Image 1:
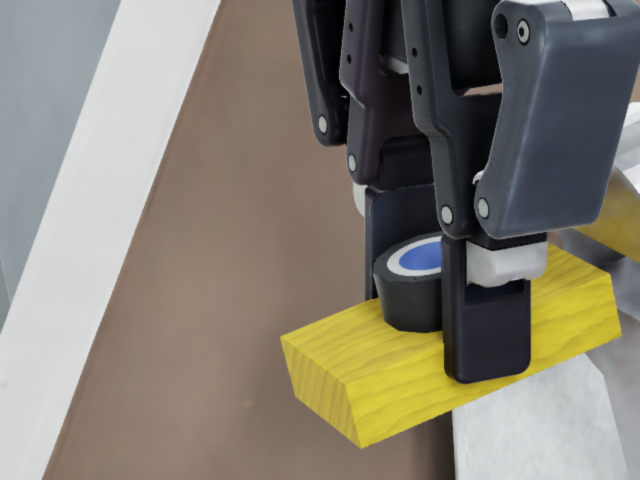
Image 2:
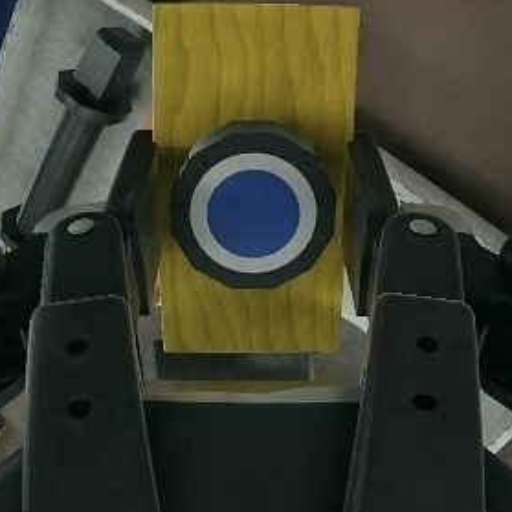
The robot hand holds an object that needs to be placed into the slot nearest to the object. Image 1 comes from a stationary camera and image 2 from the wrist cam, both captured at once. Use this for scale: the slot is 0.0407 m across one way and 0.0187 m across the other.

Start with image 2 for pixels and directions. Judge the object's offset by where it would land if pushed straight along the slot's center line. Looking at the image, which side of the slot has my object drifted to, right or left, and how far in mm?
Right, 5.7 mm

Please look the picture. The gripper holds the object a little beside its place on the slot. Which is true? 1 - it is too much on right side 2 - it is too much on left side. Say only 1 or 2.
1

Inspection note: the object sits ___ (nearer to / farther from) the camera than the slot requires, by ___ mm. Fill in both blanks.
Farther from, 1.7 mm

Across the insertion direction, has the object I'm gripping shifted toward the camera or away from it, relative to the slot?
It has shifted away from the camera.

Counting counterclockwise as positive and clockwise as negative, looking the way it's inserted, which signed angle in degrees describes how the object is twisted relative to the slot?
2.6°
